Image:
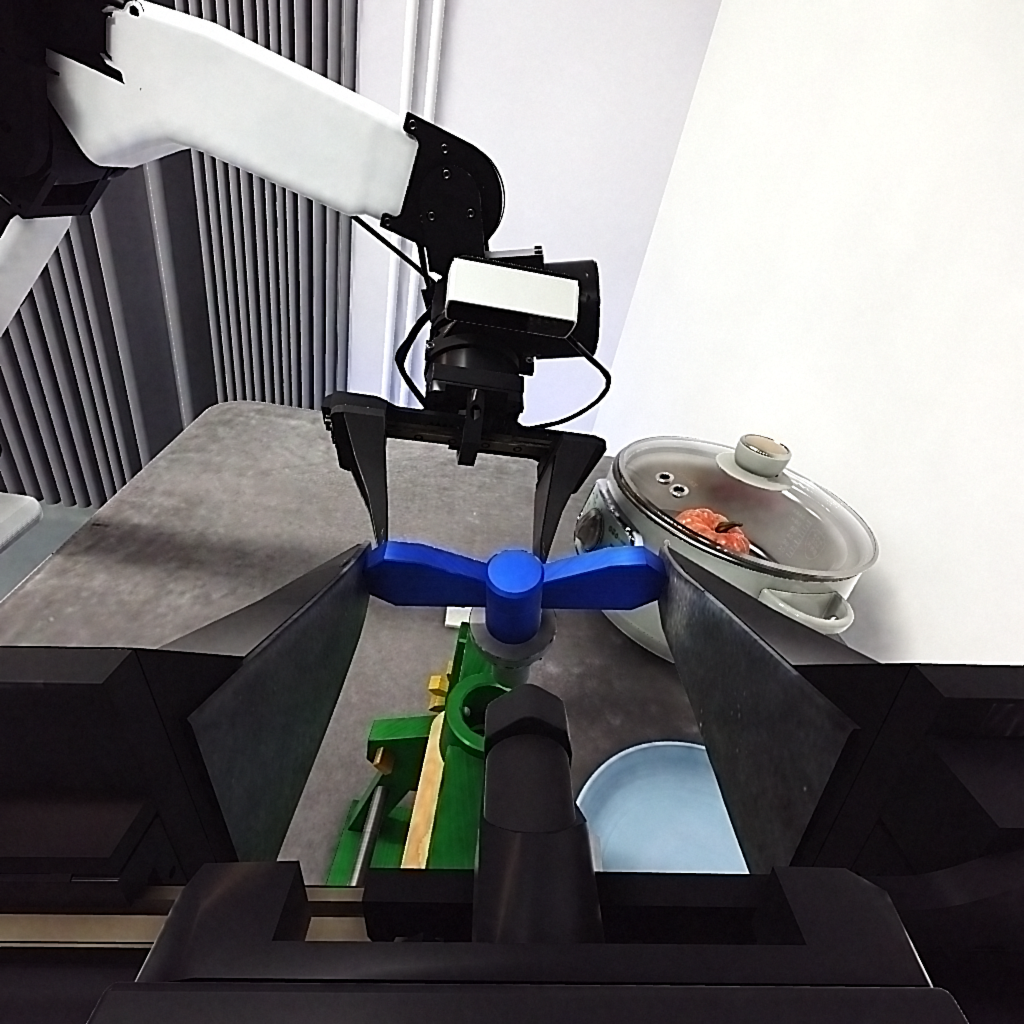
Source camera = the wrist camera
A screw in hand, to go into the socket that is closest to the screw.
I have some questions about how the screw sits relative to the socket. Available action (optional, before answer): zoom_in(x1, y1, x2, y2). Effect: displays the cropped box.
zoom_in(360, 550, 650, 840)
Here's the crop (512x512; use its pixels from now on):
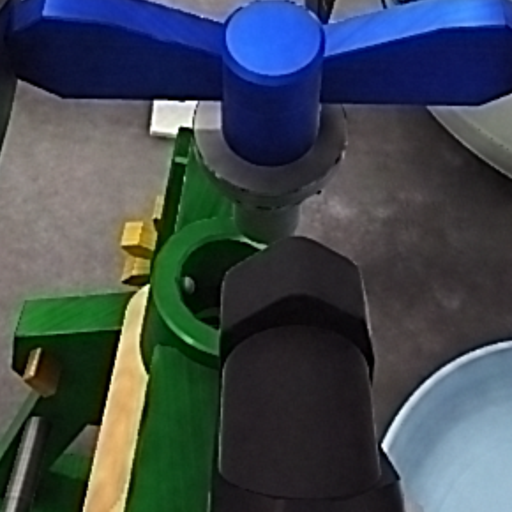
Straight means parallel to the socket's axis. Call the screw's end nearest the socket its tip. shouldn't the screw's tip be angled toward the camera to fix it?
yes
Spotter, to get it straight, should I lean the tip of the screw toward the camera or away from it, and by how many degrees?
Toward the camera, 16°
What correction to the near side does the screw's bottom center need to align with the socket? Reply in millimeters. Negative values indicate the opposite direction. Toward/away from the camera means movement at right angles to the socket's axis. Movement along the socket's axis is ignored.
3
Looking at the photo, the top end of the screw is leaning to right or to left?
left
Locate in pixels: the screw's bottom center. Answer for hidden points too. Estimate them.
(266, 216)
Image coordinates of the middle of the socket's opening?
(233, 280)
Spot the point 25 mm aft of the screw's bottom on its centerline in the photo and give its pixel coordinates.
(269, 141)
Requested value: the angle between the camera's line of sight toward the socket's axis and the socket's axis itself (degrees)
38
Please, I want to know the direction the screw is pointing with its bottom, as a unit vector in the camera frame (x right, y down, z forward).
[-0.02, 0.69, 0.72]
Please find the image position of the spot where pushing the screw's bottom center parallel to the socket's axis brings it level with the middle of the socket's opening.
(250, 270)
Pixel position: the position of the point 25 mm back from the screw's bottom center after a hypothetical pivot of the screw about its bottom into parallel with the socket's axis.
(295, 114)
